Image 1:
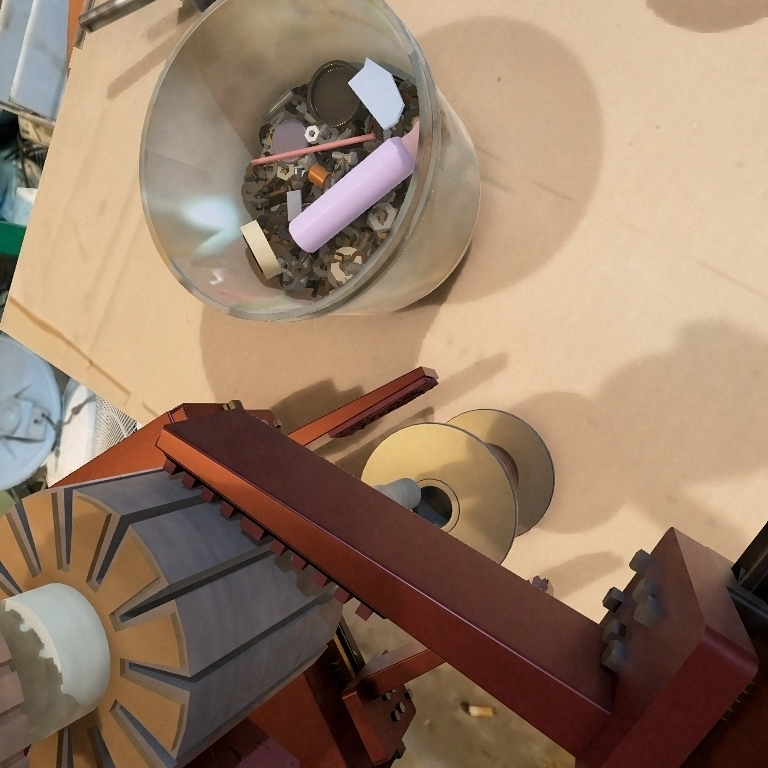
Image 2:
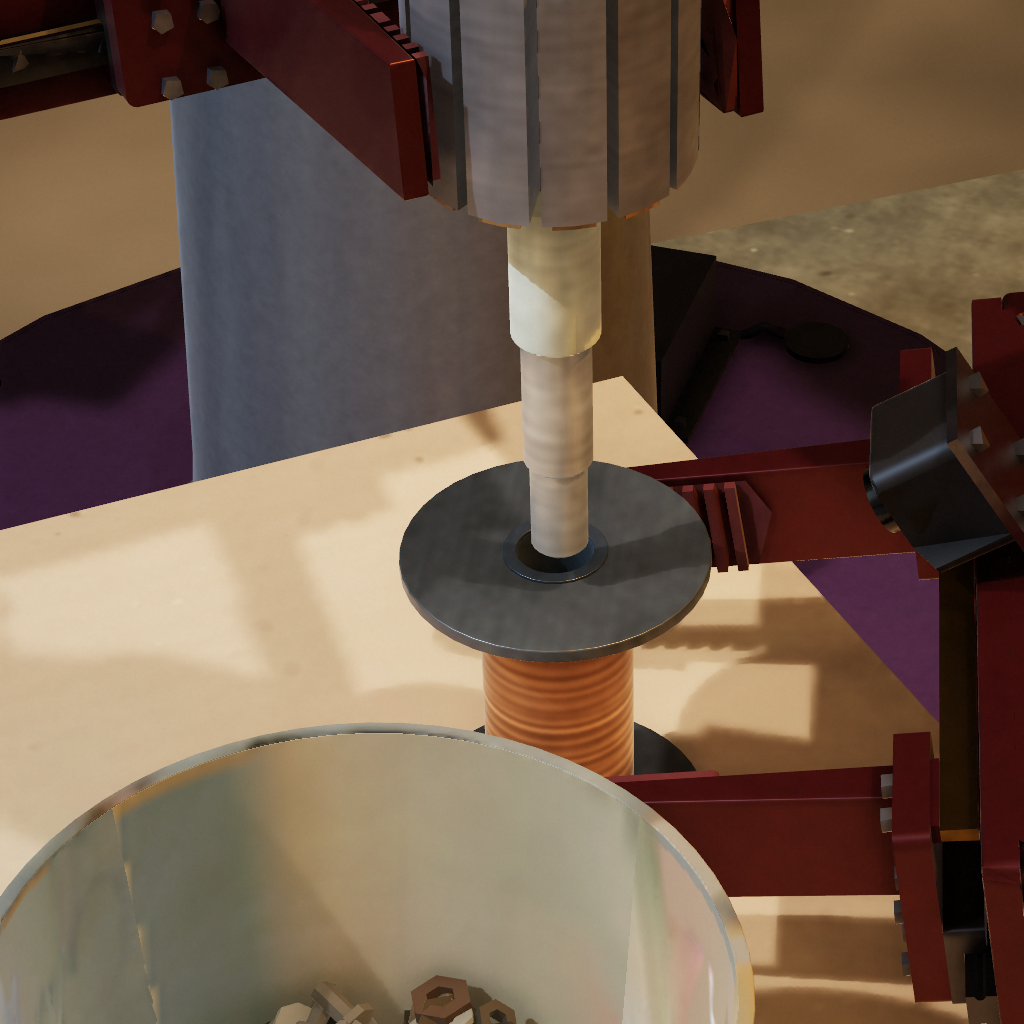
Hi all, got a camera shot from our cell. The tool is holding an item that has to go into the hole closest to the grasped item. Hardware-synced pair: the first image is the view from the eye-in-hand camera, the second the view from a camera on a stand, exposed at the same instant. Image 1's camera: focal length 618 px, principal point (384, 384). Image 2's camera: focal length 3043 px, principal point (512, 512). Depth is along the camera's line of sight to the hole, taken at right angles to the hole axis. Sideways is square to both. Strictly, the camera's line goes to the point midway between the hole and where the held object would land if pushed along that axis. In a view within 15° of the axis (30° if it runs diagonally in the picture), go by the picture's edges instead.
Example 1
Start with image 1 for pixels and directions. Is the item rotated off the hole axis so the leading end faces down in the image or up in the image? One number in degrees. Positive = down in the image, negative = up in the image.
1

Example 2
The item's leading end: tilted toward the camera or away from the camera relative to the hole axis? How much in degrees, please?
0°

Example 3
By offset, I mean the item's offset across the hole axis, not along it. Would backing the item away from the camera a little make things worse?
Yes

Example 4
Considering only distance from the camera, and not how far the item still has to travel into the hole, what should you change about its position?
Move it closer to the camera
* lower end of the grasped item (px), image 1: (407, 492)
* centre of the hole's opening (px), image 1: (431, 507)
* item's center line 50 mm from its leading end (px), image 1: (325, 530)
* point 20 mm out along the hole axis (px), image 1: (407, 522)
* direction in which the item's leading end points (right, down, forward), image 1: [0.44, -0.03, 0.90]
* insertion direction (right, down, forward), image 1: [0.44, -0.04, 0.90]
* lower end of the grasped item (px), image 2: (559, 543)
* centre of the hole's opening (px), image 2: (555, 548)
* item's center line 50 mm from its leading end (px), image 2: (555, 305)
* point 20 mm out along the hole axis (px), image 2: (553, 457)
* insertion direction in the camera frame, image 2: [0.03, 0.79, 0.61]
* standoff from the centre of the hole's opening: 7 mm
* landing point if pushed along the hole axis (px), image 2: (560, 576)
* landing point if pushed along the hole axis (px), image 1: (416, 488)

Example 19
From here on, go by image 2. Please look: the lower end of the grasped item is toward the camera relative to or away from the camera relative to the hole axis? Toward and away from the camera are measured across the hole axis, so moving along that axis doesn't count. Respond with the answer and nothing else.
toward

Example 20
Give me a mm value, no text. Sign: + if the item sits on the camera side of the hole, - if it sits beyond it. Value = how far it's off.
8
